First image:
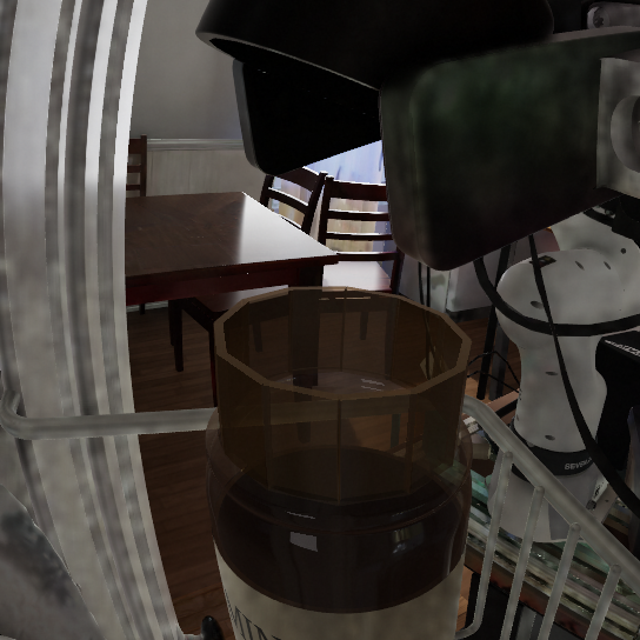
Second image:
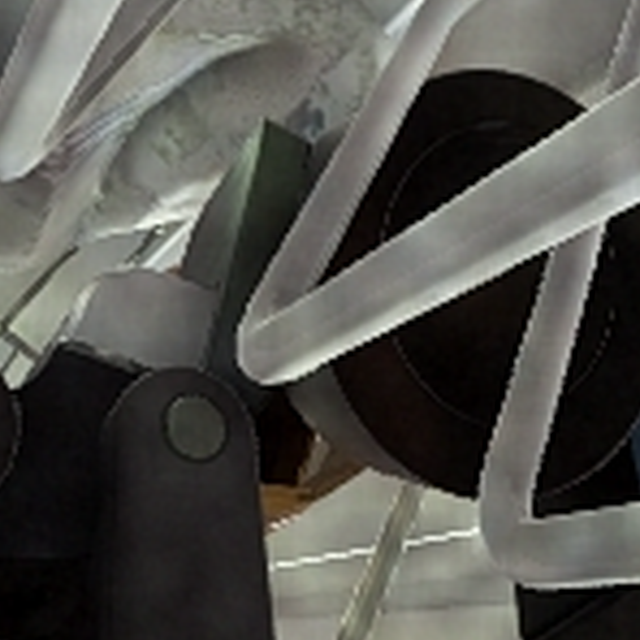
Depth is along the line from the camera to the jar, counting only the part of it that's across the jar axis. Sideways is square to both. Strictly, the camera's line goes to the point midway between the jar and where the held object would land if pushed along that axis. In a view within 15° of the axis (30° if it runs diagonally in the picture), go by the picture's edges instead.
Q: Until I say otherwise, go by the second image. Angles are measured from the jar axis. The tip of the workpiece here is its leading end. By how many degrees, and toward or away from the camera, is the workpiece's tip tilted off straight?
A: 12 degrees, away from the camera.
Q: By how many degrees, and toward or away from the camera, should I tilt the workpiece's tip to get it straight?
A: 12 degrees, toward the camera.
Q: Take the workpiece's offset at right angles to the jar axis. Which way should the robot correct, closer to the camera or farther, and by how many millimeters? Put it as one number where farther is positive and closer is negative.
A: -4 mm
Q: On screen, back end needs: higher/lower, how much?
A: Higher, 11°
